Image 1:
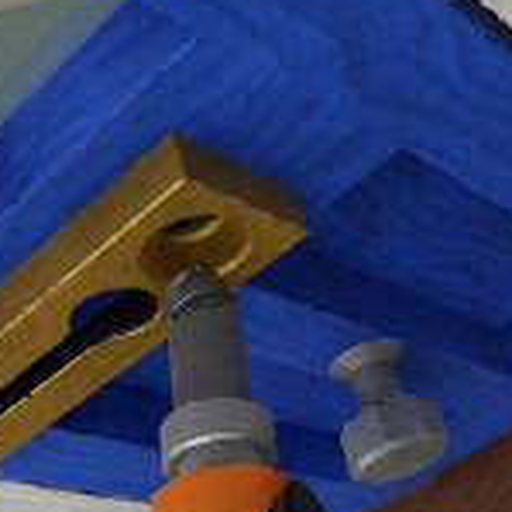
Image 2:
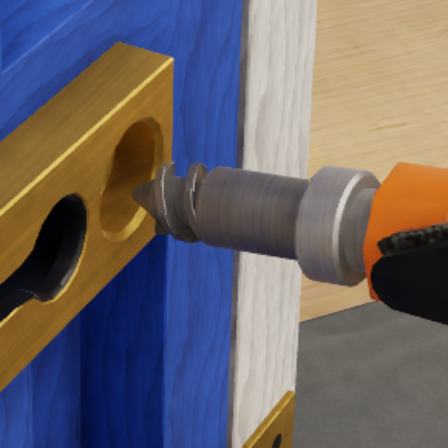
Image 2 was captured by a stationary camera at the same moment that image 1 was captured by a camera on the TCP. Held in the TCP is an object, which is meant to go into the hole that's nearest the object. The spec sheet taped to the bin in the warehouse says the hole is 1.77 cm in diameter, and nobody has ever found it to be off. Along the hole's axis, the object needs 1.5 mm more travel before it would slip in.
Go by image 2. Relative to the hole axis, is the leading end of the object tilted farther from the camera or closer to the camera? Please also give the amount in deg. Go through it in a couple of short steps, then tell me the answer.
If it were straight, the object would be seen about 66° from end-on
It's seen about 60° from end-on
Its rear end leans 66 - 60 = 6° closer to the camera, so its leading end points farther from the camera
Answer: Farther, 6 deg
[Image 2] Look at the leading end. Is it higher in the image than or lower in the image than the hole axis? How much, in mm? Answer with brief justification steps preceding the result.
Leading end at (134, 193), hole at (129, 179)
Gap along the axis ≈ 1.5 mm
Pushed straight in, it lands at (125, 190)
Its miss has a component of 12.3 px down in the image
Scale that way ≈ 6.64 px/mm
Offset = 12.3 / 6.64 = 1.9 mm
Answer: Lower, 1.9 mm
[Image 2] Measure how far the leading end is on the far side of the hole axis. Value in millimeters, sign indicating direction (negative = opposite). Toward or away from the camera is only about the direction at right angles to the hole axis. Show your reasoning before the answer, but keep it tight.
Image 2: leading end at (134, 193), hole at (129, 179)
Image 1: leading end at (198, 263), hole at (195, 249)
Let g be the gap along the axis, d the offset away from image 2's camera, and s the offset downward in image 2
s ≈ 1.9 mm
In image 2 it looks 1.3 mm out along the axis: 0.91 g + 0.41 d = 1.3
In image 1 it looks -0.2 mm across the axis (right is positive): 1.0 d + 0.02 s = -0.2
Solving: g = 1.5 mm, d = -0.2 mm
Answer: -0.2
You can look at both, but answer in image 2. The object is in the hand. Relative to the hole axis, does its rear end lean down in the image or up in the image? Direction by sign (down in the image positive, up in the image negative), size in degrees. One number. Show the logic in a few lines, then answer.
Leading end at (134, 193)
30 mm back along its center line: (312, 221)
If it were straight, that would be at (314, 248)
The difference has a component of 25.1 px up in the image
At about 6.84 px/mm, that's 25.1 / 6.84 = 3.7 mm
Its rear end leans asin(3.7 / 30) = 7° that way, so its leading end points down in the image
Answer: -7
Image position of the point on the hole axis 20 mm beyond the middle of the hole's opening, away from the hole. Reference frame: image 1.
(223, 353)
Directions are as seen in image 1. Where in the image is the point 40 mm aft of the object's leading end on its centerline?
(222, 477)
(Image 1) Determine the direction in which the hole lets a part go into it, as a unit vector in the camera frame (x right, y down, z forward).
[-0.25, -0.77, 0.59]
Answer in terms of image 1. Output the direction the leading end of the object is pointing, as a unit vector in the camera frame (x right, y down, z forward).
[-0.12, -0.72, 0.69]
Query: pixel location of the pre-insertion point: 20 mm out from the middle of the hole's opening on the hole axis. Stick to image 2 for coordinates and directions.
(248, 215)
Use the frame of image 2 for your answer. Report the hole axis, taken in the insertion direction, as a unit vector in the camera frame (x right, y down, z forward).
[-0.92, -0.27, 0.27]
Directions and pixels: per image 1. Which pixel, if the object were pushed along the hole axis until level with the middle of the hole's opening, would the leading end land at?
(196, 255)
